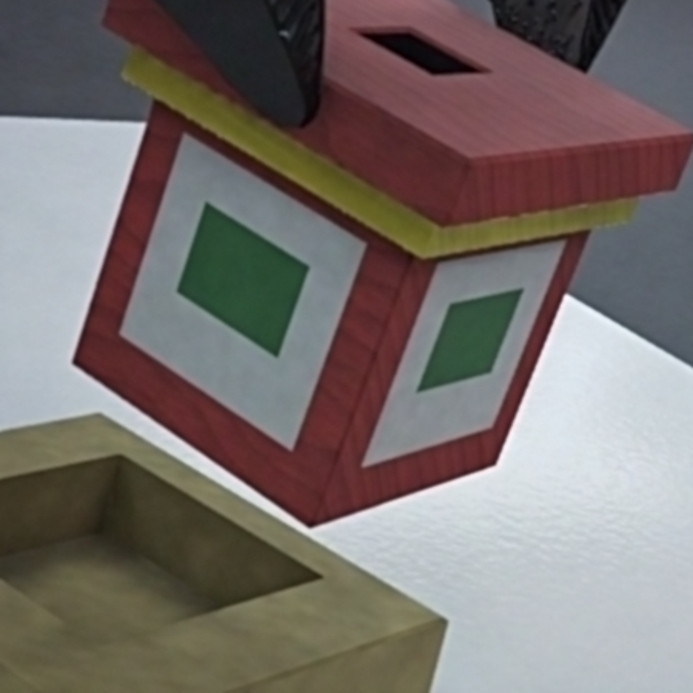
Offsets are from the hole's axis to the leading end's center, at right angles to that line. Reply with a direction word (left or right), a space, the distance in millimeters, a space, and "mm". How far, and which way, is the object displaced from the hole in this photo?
right 25.5 mm
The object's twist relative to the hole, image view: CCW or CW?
CCW
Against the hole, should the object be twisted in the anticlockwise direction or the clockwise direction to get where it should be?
clockwise
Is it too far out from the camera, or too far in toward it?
Too far in toward the camera, 14.7 mm.
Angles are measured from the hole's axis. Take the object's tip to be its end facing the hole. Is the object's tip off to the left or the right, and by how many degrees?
The left, 6°
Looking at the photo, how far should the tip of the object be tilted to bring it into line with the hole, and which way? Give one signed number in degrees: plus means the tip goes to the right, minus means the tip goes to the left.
6°
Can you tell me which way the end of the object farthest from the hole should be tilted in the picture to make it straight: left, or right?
Left
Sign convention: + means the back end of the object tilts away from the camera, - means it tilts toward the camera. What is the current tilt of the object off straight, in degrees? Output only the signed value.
-4
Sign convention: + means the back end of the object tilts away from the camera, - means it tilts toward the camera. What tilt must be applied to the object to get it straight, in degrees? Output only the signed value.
+4
